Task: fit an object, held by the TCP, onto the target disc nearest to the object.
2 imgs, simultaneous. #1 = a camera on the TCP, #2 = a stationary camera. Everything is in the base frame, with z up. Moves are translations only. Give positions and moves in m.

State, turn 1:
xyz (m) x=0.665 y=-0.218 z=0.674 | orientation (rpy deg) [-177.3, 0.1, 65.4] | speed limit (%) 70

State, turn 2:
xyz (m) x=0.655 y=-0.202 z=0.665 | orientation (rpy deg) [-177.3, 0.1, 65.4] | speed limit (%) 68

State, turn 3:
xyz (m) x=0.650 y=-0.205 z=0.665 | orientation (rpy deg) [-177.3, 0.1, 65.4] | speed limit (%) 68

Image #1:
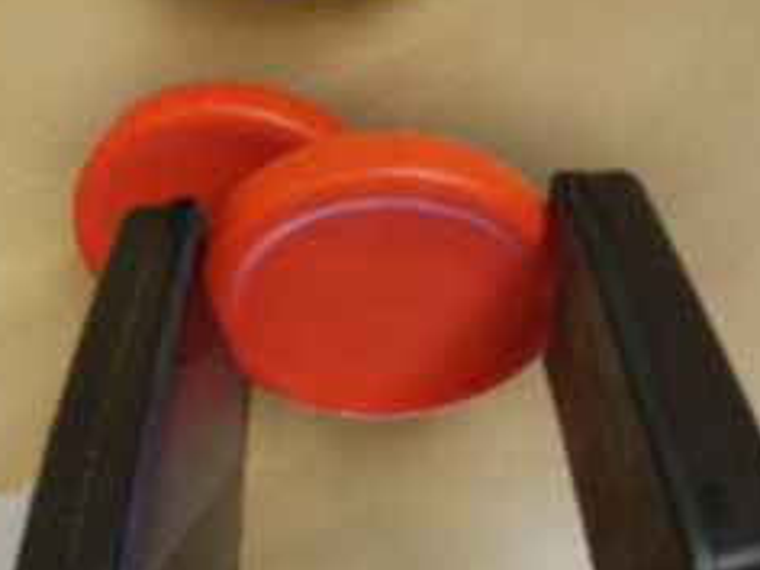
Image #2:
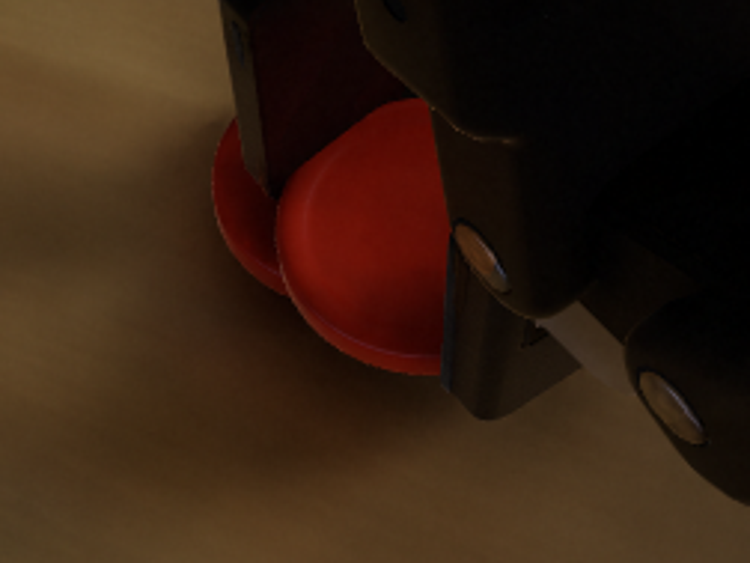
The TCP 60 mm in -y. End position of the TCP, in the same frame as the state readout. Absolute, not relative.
x=0.650 y=-0.265 z=0.665
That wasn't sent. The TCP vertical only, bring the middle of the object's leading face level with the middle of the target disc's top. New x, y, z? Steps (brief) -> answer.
Now at x=0.650 y=-0.205 z=0.665
Move by x=0.000 y=0.000 z=-0.003
x: 0.650 + 0.000 = 0.650
y: -0.205 + 0.000 = -0.205
z: 0.665 - 0.003 = 0.662
Answer: x=0.650 y=-0.205 z=0.662
